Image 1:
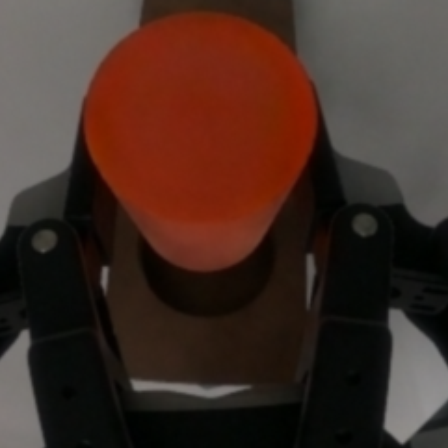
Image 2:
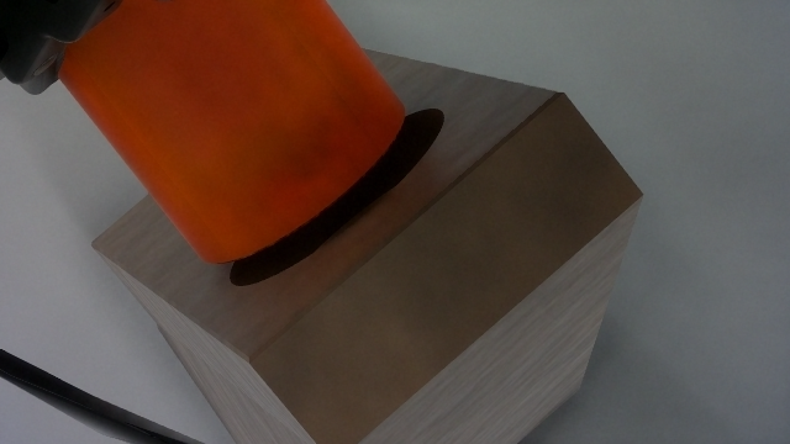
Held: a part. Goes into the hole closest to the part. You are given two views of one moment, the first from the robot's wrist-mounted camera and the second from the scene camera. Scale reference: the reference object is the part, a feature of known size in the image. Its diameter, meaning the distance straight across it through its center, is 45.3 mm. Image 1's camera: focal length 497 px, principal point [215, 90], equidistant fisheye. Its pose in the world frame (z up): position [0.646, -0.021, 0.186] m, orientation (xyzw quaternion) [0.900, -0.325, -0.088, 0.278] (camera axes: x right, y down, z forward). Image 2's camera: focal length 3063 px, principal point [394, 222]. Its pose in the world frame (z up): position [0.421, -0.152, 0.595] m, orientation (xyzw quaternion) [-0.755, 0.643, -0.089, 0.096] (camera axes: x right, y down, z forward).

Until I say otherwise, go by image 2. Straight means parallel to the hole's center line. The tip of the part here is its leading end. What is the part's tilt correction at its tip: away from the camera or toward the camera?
The tip needs 4° toward the camera.
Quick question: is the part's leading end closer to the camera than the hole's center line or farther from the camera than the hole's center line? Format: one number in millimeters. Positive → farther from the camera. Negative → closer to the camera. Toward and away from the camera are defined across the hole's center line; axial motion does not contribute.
+14.2
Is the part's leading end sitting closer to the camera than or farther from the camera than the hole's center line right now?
farther
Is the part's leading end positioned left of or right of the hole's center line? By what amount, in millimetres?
3.0 mm left
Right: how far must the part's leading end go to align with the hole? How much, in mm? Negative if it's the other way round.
+3.0
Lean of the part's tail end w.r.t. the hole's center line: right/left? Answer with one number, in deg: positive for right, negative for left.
+2
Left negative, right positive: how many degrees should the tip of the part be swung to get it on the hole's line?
2°
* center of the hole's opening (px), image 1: [206, 248]
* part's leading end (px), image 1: [204, 205]
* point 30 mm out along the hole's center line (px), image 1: [204, 225]
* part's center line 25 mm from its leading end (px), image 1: [203, 186]
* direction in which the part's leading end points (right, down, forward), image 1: [-0.01, 0.45, 0.89]
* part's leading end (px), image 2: [302, 182]
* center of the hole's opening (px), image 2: [336, 196]
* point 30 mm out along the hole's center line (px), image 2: [228, 63]
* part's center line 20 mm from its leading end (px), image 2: [236, 95]
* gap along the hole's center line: 2.6 mm
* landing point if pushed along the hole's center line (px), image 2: [311, 193]
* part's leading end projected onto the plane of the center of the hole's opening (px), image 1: [204, 208]
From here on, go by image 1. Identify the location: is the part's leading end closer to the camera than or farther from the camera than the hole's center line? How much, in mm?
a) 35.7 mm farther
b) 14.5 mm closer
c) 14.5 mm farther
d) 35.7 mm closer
c
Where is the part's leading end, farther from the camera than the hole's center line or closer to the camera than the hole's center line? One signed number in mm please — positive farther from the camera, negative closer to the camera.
+14.5
